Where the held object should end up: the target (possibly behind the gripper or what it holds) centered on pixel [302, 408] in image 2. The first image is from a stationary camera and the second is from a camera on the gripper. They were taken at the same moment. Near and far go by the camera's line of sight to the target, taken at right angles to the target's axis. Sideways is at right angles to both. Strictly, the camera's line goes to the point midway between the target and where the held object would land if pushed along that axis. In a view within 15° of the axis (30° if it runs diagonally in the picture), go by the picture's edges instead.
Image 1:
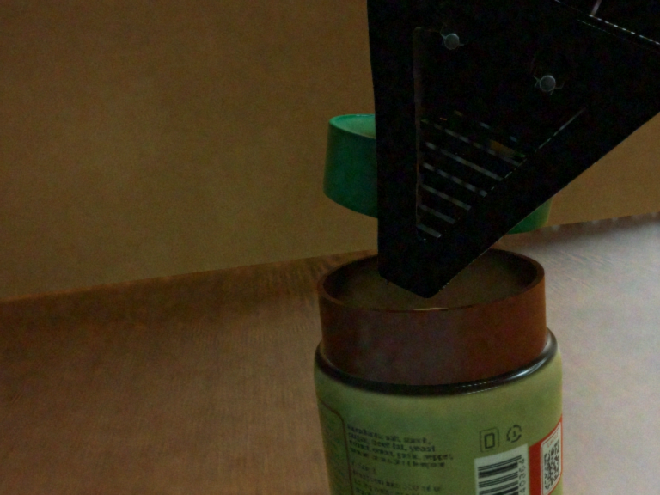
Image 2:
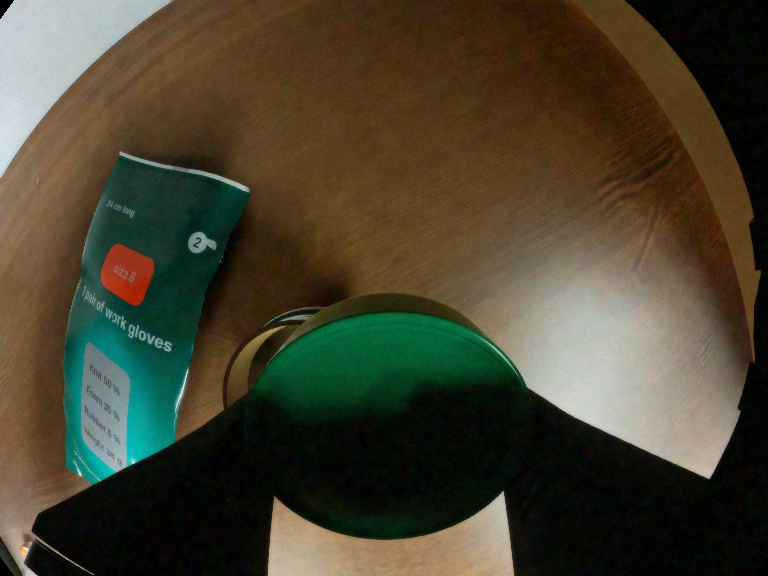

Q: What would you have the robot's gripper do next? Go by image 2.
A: Swing the held object's tail end 5° to the left and 12° toward the viewer, pivoting on its leading end. Shift the held object 24.0 mm to the left and 14.6 mm away from the viewer. Then push it straight on.
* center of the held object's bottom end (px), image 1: [433, 200]
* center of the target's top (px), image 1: [427, 274]
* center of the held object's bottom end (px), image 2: [387, 410]
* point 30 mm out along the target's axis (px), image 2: [273, 446]
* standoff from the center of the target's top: 14.5 mm
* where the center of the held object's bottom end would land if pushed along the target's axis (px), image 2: [387, 395]
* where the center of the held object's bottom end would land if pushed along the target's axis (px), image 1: [436, 247]
